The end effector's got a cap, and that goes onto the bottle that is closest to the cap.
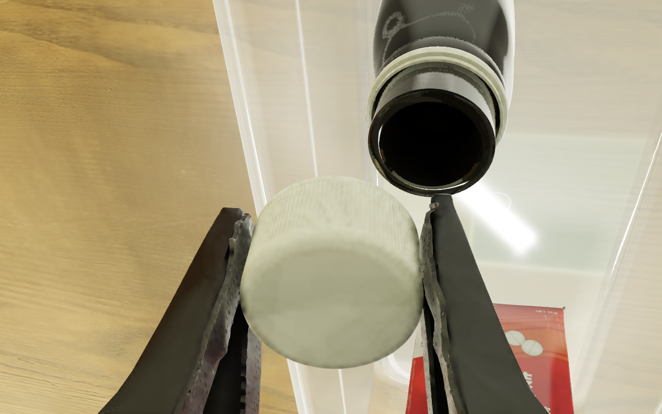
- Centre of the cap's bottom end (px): (335, 247)
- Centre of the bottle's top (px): (429, 148)
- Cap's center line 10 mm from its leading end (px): (332, 284)
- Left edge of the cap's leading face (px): (253, 233)
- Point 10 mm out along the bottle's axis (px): (424, 177)
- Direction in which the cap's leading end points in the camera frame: [0.05, -0.54, 0.84]
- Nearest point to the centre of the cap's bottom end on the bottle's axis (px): (417, 216)
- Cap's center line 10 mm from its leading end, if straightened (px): (321, 288)
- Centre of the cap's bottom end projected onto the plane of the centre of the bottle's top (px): (357, 179)
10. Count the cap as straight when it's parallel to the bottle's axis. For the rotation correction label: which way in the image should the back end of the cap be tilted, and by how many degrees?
Left, 9°
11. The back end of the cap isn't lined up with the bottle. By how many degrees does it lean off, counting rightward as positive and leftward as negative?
+9°
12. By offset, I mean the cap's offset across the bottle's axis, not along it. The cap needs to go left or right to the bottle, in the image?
Right
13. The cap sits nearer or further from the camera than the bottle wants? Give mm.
Further, 12 mm.
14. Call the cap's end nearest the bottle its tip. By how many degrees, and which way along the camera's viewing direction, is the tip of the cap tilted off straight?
8° away from the camera
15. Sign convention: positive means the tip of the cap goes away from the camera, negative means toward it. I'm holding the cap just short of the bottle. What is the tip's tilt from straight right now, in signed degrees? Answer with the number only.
8
